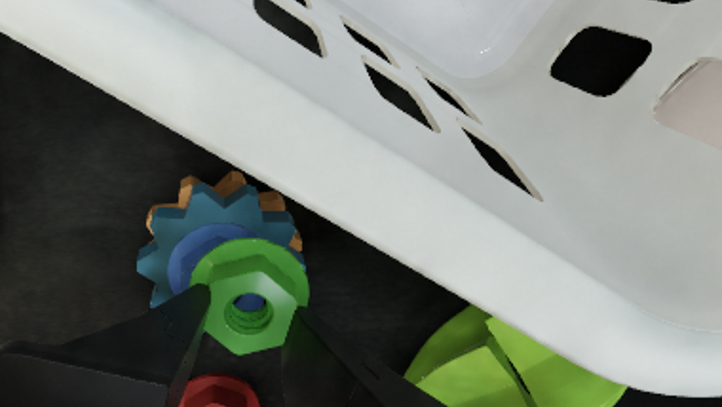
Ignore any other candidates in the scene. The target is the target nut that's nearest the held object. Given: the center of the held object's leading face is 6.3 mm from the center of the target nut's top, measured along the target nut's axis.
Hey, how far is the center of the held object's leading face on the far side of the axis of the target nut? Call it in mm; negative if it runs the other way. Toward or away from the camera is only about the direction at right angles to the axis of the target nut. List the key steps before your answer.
Leading end at [248, 290], target nut at [221, 291]
Gap along the axis ≈ 6.3 mm
Pushed straight on, it lands at [247, 279]
Its miss has a component of 10.9 px nearer to the camera
Scale that way ≈ 2.93 px/mm
Offset = 10.9 / 2.93 = 3.7 mm
So: -3.7
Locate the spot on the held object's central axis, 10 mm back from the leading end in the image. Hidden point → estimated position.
[248, 309]
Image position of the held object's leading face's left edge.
[189, 292]
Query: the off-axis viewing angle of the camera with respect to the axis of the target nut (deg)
32°
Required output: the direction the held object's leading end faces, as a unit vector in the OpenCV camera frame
[0.02, -0.37, 0.93]
